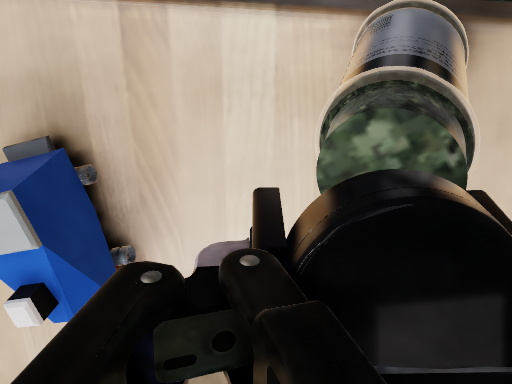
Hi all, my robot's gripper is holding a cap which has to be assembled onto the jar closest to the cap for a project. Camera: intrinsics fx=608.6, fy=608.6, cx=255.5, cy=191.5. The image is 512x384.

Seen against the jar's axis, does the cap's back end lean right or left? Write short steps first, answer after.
Leading end at (389, 275)
10 mm back along its center line: (398, 296)
If it were straight, that would be at (385, 303)
The difference has a component of 11.9 px right
At about 4.93 px/mm, that's 11.9 / 4.93 = 2.4 mm
Its back end leans asin(2.4 / 10) = 14° that way, so its leading end points left
Final answer: Right
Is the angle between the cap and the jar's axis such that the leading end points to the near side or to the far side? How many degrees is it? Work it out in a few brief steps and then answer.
Leading end at (389, 275)
10 mm back along its center line: (398, 296)
If it were straight, that would be at (385, 303)
The difference has a component of 8.0 px to the near side
At about 3.76 px/mm, that's 8.0 / 3.76 = 2.1 mm
Its back end leans asin(2.1 / 10) = 12° that way, so its leading end points to the far side
Final answer: Far side, 12°
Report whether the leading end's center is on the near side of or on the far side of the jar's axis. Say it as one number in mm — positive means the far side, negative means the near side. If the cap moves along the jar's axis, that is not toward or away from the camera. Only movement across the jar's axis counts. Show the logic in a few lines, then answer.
Leading end at (389, 275), jar at (389, 177)
Gap along the axis ≈ 41.0 mm
Pushed straight on, it lands at (400, 188)
Its miss has a component of 9.0 px to the far side
Scale that way ≈ 3.15 px/mm
Offset = 9.0 / 3.15 = 2.9 mm
Final answer: 2.9
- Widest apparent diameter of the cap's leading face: 225 px
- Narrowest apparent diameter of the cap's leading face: 200 px
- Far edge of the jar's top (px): (380, 239)
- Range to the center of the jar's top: 17.4 cm
